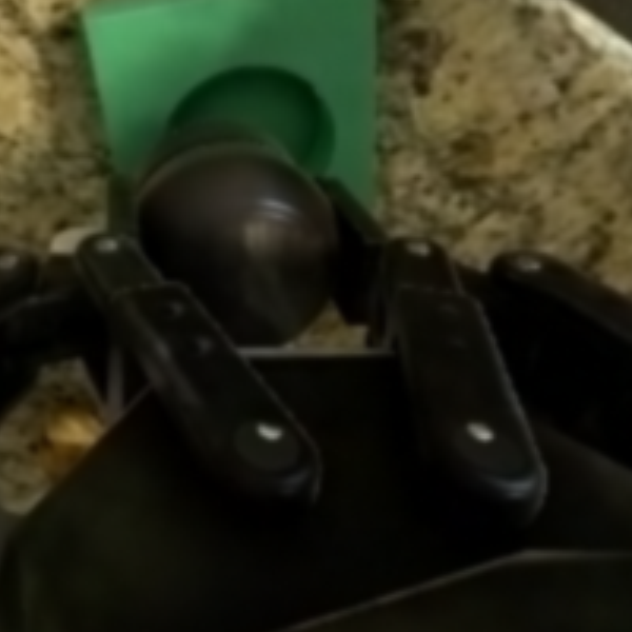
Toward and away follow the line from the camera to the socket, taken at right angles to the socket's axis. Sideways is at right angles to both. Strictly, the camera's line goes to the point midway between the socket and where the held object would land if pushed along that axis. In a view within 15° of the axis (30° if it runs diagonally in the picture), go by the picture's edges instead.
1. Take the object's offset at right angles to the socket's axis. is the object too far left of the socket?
yes
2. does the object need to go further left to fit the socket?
no
